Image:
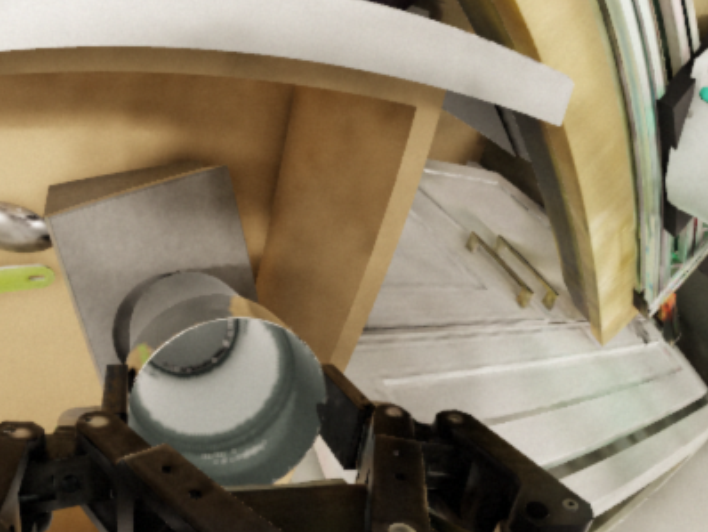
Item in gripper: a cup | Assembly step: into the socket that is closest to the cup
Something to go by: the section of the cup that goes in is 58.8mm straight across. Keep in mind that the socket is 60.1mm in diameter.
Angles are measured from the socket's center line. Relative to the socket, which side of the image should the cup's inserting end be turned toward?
Left
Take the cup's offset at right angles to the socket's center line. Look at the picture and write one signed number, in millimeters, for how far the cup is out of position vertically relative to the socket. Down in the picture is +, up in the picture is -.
-3.6 mm
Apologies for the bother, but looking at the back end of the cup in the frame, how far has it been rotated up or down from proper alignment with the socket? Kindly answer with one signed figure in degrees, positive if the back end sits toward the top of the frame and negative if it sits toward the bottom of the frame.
-2°
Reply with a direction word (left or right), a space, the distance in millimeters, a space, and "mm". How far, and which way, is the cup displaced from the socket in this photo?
right 7.2 mm
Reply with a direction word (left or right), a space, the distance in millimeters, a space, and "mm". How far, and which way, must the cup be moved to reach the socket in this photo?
left 7.2 mm
